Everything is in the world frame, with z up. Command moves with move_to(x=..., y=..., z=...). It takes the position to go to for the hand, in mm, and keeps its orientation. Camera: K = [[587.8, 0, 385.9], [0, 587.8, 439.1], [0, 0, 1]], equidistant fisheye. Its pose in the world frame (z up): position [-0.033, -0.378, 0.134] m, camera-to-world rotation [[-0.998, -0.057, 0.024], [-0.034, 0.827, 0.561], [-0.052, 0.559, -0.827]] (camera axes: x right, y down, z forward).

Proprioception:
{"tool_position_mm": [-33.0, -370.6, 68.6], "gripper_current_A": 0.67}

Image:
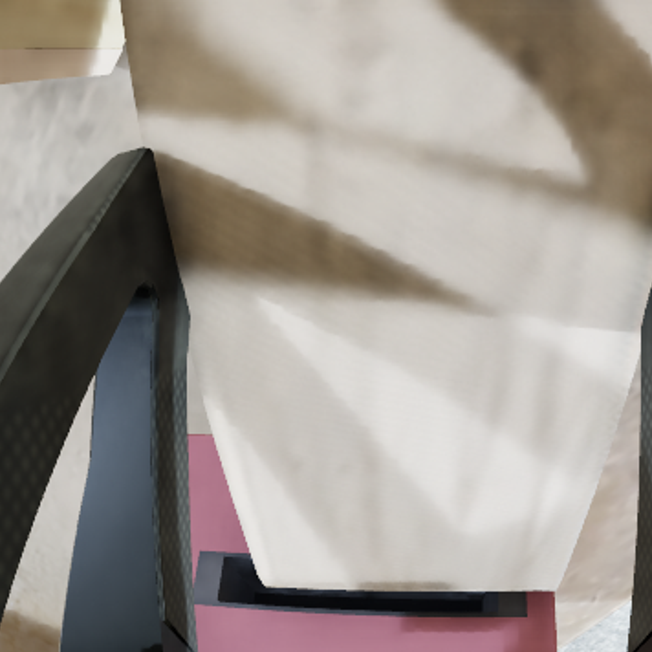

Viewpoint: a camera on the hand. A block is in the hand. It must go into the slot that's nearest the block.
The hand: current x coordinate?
-33.0

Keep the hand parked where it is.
move_to(x=-33.0, y=-370.6, z=68.6)

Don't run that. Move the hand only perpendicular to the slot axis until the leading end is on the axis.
move_to(x=-21.3, y=-370.6, z=67.4)
